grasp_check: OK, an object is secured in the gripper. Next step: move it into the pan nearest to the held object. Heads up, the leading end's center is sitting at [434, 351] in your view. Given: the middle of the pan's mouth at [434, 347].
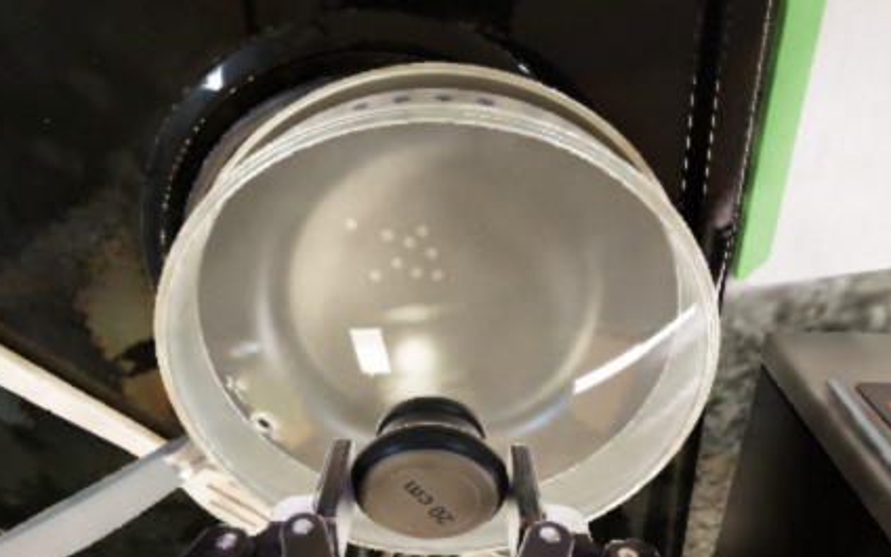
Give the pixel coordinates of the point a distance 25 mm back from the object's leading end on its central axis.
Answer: [432, 390]
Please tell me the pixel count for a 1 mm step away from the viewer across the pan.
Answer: 2.0
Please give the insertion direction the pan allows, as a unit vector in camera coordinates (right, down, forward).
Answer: [0.03, -0.64, 0.77]
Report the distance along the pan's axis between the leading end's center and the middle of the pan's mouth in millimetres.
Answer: 8.6 mm
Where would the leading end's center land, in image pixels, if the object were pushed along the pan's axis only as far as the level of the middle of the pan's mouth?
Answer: [434, 341]
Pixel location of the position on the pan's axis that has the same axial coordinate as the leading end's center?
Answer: [433, 358]
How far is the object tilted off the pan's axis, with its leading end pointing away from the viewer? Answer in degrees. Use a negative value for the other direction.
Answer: -3.2
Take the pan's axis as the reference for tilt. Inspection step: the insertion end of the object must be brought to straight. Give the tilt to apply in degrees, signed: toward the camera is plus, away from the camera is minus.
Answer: -3.2°
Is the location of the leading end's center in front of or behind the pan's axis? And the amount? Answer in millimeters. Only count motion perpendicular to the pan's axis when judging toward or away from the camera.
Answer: 3.5 mm in front
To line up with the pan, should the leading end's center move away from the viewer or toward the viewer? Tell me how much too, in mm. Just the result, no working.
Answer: 3.5 mm away
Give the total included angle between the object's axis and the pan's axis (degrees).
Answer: 3.3
